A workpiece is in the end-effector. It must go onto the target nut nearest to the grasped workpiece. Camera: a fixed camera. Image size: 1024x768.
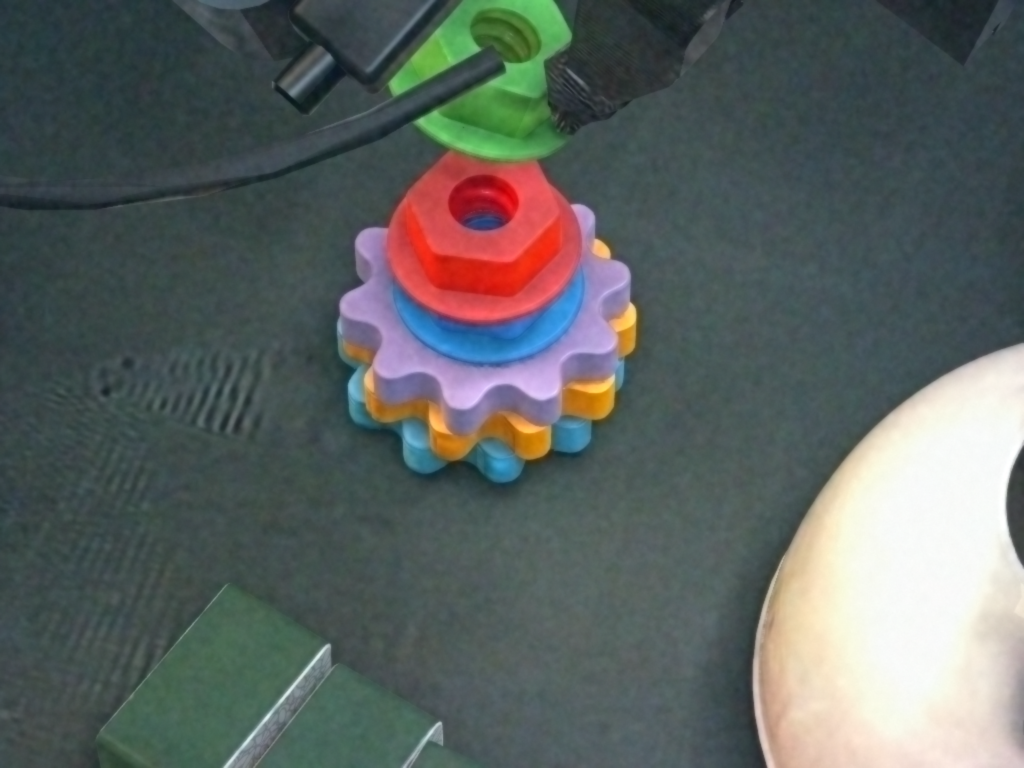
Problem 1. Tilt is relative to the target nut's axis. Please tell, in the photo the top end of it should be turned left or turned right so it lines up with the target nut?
left
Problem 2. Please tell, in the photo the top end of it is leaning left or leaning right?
right
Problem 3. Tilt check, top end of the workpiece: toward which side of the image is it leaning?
Right
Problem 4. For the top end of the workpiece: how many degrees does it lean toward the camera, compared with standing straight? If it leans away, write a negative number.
-4°
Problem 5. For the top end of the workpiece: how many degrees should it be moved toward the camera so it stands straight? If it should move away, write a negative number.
+4°
